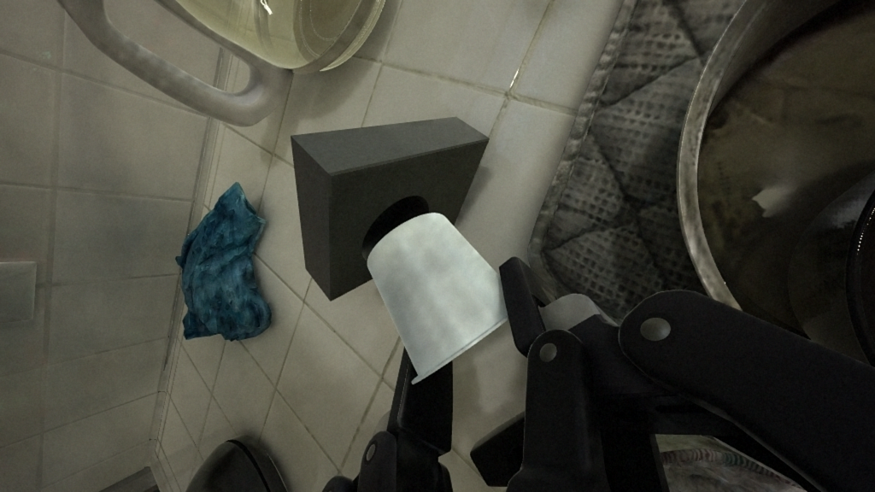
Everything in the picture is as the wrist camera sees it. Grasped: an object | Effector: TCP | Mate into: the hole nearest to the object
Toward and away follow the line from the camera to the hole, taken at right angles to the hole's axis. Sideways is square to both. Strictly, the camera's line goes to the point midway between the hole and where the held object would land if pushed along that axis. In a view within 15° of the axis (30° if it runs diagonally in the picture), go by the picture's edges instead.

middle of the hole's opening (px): (397, 231)
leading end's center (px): (406, 241)
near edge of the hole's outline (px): (380, 214)
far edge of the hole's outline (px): (410, 244)
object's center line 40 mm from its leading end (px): (464, 328)
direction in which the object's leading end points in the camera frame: [-0.55, -0.78, 0.30]
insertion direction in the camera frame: [-0.68, -0.63, 0.37]
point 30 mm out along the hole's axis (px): (439, 272)
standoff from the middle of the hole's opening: 17.4 mm
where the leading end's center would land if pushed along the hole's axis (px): (380, 216)
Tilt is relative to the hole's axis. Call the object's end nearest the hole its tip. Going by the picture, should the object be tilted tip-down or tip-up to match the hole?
tip-down
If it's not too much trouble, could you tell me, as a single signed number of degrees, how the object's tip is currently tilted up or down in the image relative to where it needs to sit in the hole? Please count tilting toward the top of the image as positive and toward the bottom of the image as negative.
+11°
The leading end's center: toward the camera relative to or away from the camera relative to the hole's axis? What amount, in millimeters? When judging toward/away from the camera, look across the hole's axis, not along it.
toward, 19.4 mm
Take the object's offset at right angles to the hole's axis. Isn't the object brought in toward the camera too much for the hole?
Yes
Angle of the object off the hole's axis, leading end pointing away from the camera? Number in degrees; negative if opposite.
-5
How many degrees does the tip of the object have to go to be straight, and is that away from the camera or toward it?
5°, away from the camera
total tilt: 12°
